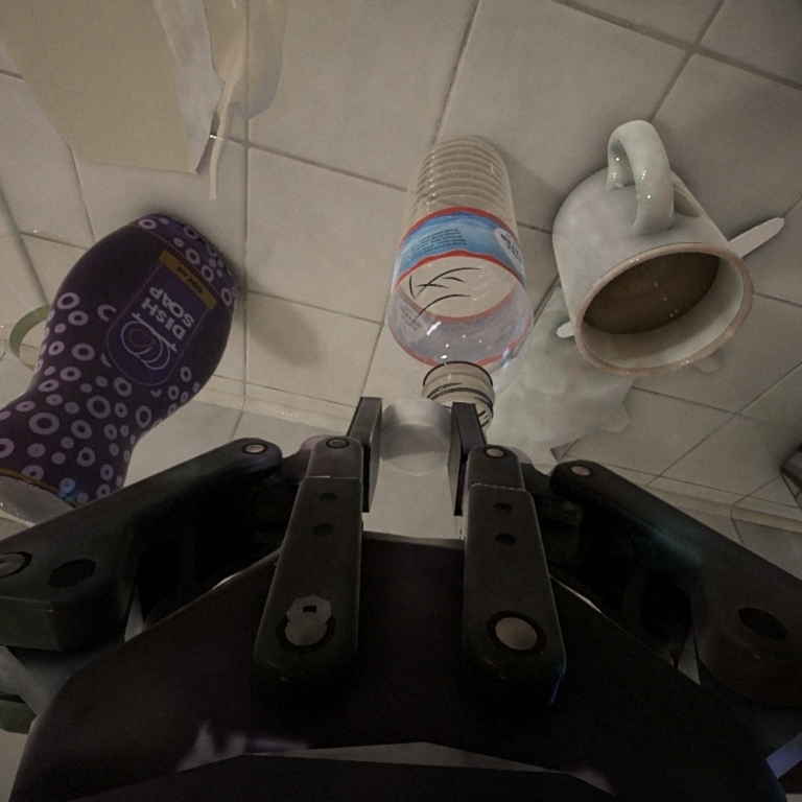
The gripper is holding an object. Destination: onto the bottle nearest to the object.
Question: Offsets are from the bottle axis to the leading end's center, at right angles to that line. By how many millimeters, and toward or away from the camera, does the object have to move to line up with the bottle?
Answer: 3 mm away from the camera.

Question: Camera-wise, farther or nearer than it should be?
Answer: Nearer

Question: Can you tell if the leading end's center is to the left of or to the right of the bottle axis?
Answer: left

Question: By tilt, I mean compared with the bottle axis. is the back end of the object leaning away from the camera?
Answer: no

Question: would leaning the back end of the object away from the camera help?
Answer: yes
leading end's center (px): [417, 425]
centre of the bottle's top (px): [457, 421]
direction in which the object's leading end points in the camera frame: [0.08, -0.65, 0.76]
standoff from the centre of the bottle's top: 5 mm
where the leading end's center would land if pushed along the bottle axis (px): [418, 414]
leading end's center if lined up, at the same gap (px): [457, 432]
